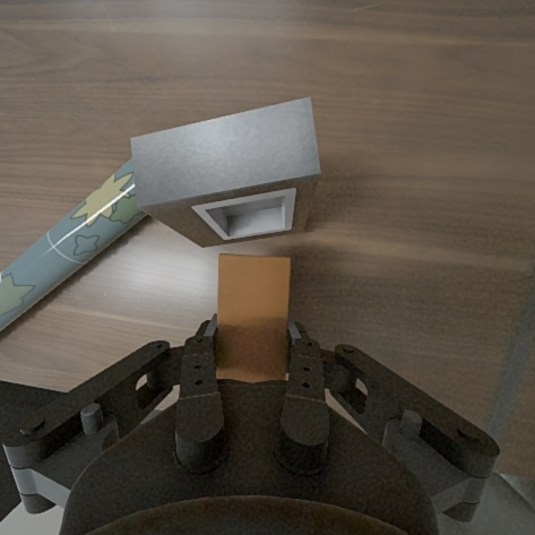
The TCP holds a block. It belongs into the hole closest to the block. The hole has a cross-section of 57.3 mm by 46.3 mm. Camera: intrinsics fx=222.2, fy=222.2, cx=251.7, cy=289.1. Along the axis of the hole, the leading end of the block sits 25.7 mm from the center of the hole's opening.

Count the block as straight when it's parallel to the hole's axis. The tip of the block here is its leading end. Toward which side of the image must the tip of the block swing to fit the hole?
Left
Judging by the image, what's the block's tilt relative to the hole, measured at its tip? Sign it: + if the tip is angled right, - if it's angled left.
10°
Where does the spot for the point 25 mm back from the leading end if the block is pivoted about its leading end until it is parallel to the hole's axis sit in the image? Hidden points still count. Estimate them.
[258, 293]
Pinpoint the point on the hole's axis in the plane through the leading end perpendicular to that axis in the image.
[255, 257]
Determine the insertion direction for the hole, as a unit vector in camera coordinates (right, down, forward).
[-0.12, -0.99, 0.05]
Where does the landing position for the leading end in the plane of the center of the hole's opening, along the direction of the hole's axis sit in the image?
[250, 220]
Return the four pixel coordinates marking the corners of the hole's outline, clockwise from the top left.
[204, 209], [285, 195], [284, 228], [228, 236]
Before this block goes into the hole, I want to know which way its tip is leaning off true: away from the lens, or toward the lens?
Toward the lens
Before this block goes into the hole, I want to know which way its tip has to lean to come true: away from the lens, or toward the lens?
Away from the lens
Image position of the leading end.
[254, 257]
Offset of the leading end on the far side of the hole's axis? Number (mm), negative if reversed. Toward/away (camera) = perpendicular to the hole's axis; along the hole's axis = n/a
1
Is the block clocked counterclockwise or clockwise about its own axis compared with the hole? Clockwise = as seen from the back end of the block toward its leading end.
clockwise
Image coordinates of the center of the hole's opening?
[251, 220]
